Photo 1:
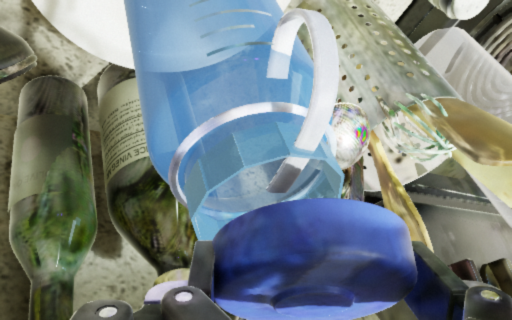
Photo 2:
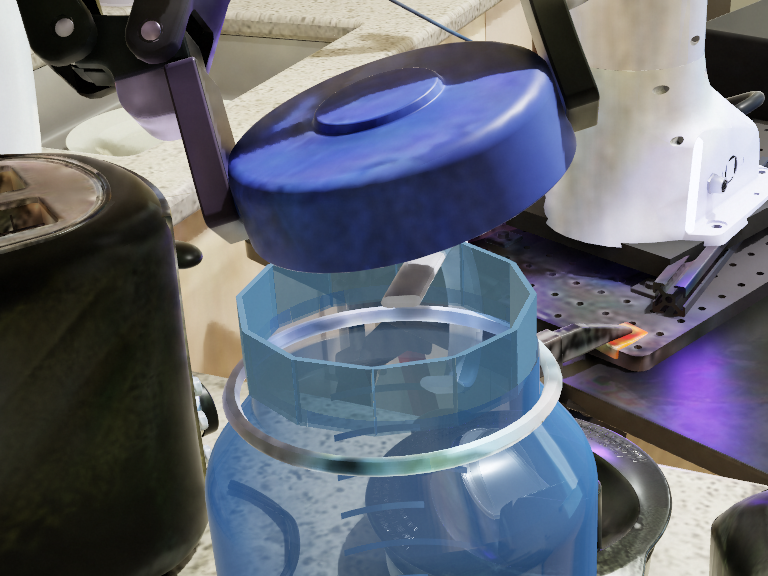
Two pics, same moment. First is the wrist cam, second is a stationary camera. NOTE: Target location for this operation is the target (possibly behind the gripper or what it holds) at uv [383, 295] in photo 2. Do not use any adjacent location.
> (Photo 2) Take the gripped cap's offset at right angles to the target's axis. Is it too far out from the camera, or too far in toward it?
Too far out from the camera, 5.9 mm.

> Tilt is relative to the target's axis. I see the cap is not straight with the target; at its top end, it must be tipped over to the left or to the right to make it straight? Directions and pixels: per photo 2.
It must be tipped to the right.

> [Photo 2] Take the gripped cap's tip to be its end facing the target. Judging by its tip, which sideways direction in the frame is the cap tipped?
Right

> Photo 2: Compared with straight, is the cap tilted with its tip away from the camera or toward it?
It's tilted with its tip away from the camera.
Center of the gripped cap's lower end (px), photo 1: [309, 244]
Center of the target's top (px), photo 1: [270, 208]
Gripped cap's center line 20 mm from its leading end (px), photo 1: [314, 297]
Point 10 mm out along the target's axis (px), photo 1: [277, 228]
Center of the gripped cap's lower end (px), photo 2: [412, 188]
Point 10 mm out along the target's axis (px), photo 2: [381, 254]
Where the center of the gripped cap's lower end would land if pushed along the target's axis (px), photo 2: [416, 282]
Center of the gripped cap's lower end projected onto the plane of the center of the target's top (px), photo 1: [289, 197]

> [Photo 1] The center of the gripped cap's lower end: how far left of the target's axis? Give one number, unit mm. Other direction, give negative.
-9.1

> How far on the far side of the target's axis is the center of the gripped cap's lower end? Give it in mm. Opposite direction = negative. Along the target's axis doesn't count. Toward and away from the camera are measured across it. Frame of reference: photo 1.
-2.9
